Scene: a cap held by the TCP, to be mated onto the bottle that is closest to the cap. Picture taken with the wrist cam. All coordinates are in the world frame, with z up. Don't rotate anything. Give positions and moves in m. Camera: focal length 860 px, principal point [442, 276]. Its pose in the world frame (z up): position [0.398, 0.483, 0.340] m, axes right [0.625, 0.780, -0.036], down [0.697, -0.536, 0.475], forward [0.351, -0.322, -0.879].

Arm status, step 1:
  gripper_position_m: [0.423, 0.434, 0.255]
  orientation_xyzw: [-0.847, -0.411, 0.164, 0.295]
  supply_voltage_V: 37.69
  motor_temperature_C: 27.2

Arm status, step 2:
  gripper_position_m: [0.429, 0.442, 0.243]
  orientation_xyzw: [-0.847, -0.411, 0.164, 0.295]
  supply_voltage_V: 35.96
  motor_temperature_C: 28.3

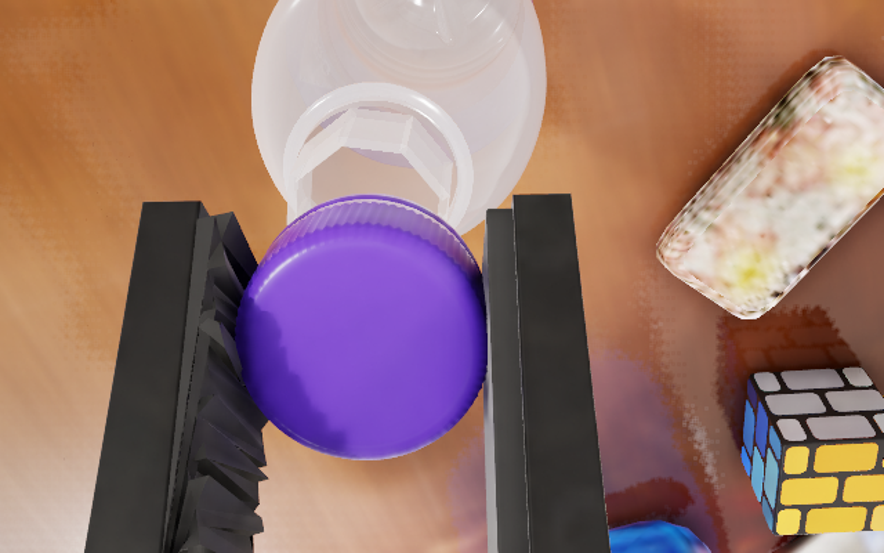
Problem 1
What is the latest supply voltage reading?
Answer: 35.96 V
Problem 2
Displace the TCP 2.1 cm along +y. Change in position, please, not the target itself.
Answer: [0.000, 0.021, 0.000]
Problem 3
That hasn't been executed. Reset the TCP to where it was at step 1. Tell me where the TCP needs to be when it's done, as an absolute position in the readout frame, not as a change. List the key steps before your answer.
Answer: Now at [0.429, 0.442, 0.243]
Move by [-0.006, -0.008, 0.012]
x: 0.429 - 0.006 = 0.423
y: 0.442 - 0.008 = 0.434
z: 0.243 + 0.012 = 0.255
Answer: [0.423, 0.434, 0.255]
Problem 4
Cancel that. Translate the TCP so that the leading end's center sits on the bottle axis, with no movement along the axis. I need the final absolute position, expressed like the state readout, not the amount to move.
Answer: [0.423, 0.444, 0.243]
